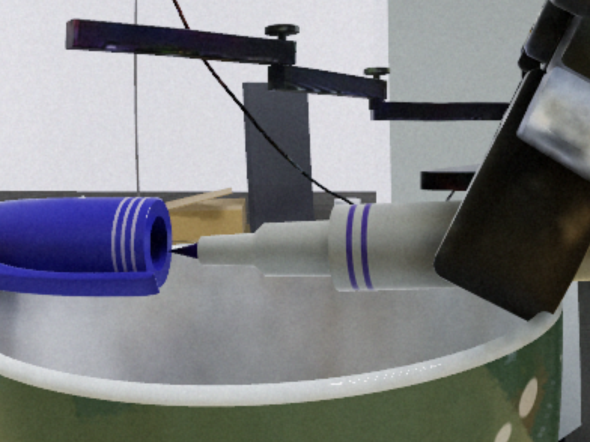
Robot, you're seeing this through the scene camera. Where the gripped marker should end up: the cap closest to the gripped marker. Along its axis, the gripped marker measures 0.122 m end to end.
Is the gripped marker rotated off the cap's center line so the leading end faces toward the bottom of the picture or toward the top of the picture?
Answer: Down
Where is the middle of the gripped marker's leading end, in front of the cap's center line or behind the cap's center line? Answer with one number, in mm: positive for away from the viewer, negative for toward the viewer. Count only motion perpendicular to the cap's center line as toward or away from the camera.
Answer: -0.4
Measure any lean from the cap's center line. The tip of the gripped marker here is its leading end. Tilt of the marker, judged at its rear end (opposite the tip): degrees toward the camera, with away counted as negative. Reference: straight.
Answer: 8°
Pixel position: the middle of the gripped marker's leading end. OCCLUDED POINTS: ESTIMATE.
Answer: (166, 251)
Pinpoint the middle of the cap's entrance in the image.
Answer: (158, 243)
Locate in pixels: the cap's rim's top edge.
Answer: (159, 215)
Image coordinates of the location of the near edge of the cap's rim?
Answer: (149, 243)
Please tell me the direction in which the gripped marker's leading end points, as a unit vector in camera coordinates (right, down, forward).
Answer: [-0.99, 0.05, 0.11]
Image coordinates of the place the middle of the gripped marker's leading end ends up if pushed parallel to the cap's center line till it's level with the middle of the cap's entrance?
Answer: (158, 250)
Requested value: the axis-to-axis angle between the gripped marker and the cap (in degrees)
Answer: 9°
